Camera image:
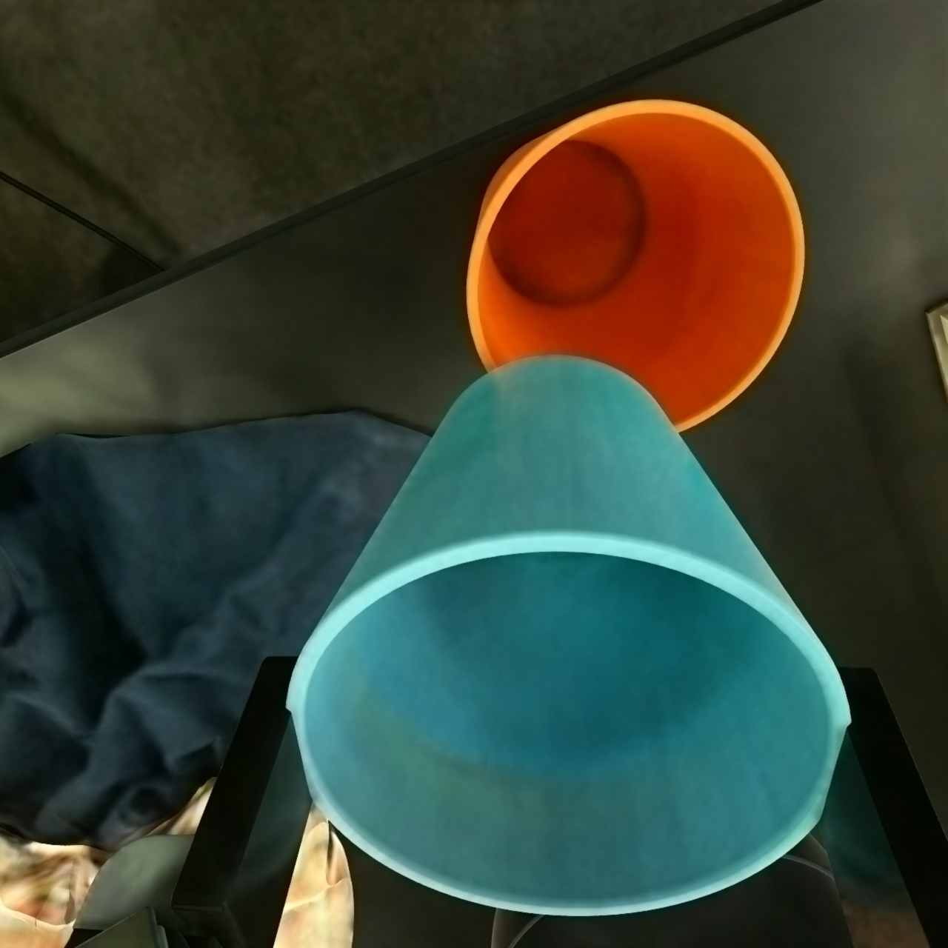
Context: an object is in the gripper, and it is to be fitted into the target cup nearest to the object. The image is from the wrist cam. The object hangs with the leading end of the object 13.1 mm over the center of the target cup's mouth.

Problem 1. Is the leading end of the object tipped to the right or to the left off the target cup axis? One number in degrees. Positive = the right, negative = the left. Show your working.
Leading end at [553, 462]
50 mm back along its center line: [555, 603]
If it were straight, that would be at [606, 591]
The difference has a component of 49.1 px to the left
At about 5.53 px/mm, that's 49.1 / 5.53 = 8.9 mm
Its tail end leans asin(8.9 / 50) = 10° that way, so its leading end points to the right
Final answer: 10
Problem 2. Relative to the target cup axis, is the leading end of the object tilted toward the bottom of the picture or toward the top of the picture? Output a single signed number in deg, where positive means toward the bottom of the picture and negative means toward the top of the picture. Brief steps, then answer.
Leading end at [553, 462]
50 mm back along its center line: [555, 603]
If it were straight, that would be at [606, 591]
The difference has a component of 12.5 px toward the bottom of the picture
At about 4.54 px/mm, that's 12.5 / 4.54 = 2.8 mm
Its tail end leans asin(2.8 / 50) = 3° that way, so its leading end points toward the top of the picture
Final answer: -3
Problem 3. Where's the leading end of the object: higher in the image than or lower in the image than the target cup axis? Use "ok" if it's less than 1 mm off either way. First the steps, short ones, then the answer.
Leading end at [553, 462], target cup at [638, 290]
Gap along the axis ≈ 13.1 mm
Pushed straight in, it lands at [543, 438]
Its miss has a component of 145.8 px toward the bottom of the picture
Scale that way ≈ 3.97 px/mm
Offset = 145.8 / 3.97 = 36.7 mm
Final answer: lower
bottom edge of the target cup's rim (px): [623, 436]
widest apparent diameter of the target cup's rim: 337 px
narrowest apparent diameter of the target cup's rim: 296 px
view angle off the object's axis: 30°
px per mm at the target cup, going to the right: 4.3
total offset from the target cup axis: 42.0 mm
